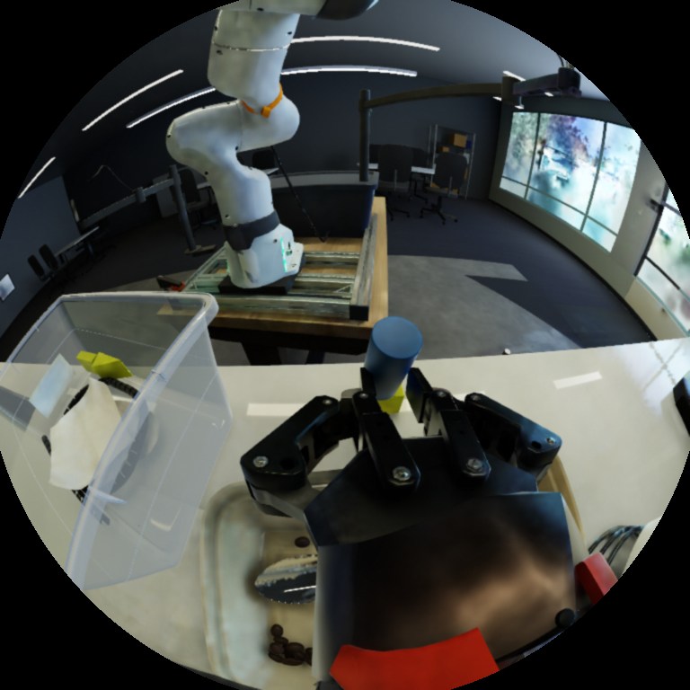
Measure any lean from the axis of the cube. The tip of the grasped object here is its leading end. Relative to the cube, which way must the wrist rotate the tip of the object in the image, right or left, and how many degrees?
Right, 7 degrees
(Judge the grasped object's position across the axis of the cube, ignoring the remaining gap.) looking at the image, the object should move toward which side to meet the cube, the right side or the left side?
the right side
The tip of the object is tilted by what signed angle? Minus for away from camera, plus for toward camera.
-9°
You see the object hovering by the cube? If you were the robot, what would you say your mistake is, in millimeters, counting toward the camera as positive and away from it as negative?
+4.3 mm
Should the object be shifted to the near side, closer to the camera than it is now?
No
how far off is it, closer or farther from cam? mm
closer, 4.3 mm
